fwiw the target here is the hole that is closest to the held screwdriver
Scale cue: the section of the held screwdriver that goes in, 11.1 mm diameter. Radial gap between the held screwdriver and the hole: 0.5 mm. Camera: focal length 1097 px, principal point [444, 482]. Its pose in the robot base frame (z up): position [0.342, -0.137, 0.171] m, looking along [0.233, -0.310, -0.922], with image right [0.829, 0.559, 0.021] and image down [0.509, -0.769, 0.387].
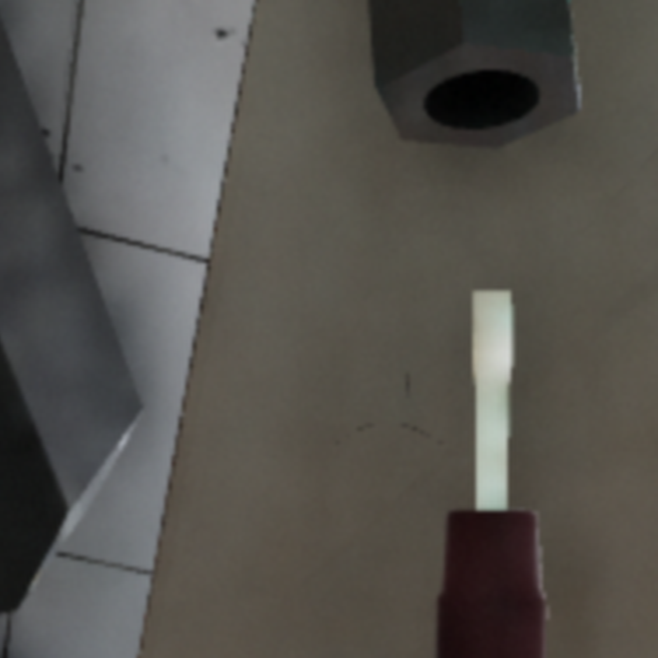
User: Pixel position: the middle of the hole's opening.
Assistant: [481, 101]
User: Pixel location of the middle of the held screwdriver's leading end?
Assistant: [492, 291]
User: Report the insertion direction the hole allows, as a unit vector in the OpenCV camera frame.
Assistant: [-0.08, -0.98, 0.16]
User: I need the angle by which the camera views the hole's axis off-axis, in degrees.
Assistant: 62
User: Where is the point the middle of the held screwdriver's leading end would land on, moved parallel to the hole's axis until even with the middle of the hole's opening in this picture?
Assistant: [475, 99]
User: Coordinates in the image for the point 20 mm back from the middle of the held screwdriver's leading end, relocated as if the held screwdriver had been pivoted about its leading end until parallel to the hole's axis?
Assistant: [509, 486]
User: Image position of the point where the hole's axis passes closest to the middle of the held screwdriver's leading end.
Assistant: [498, 292]
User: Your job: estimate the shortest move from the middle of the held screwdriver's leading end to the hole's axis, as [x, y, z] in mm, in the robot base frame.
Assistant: [0.7, 0.2, -0.4]
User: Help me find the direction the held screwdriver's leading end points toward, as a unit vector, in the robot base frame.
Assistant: [-0.50, 0.76, -0.42]
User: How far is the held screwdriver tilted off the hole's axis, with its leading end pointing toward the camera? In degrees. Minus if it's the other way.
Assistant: 7
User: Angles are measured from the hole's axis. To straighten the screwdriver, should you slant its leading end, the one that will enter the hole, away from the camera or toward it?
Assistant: away
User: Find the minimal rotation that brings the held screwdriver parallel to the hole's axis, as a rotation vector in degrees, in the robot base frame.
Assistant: [-7, -3, 4]
